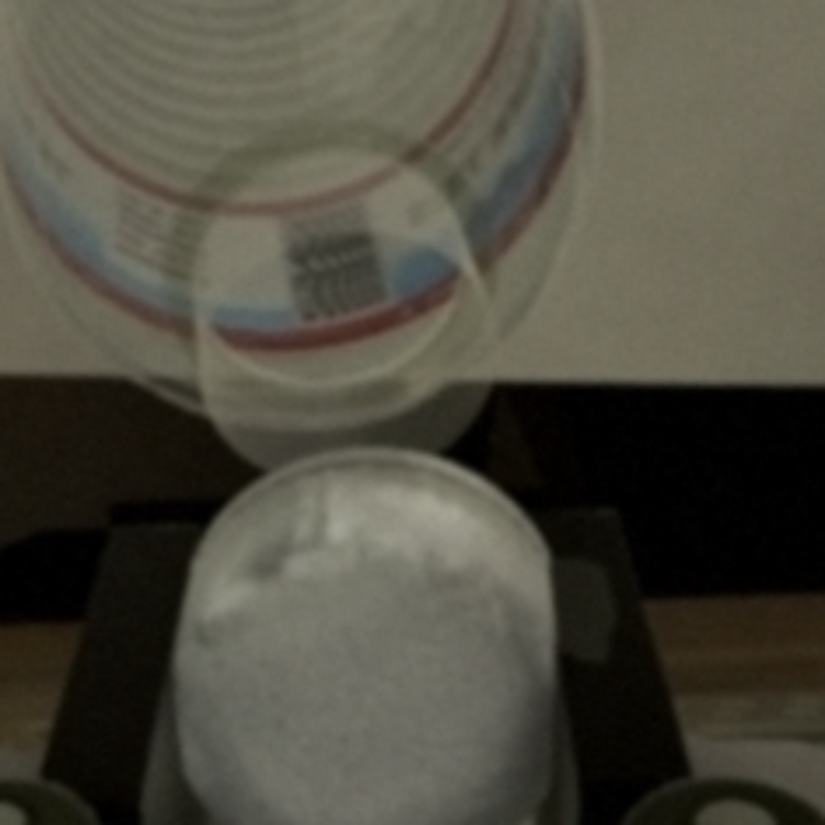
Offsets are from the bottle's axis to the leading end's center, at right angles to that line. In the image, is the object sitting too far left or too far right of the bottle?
Left
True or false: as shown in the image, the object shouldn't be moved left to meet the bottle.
True
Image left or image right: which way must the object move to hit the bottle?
Image right
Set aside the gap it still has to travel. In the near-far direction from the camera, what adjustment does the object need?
Move it nearer the camera.
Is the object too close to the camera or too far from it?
Too far
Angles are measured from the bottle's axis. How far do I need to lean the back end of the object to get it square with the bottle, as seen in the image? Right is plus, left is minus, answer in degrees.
7°
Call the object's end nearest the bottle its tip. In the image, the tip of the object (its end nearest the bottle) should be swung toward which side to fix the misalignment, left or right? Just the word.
left
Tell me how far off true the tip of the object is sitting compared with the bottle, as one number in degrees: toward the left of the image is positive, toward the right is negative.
-7°
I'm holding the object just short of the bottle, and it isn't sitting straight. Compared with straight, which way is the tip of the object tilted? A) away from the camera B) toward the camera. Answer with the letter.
A
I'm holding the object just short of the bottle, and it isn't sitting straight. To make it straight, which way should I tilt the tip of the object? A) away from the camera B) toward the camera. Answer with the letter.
B
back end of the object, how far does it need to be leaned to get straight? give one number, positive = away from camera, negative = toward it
+14°
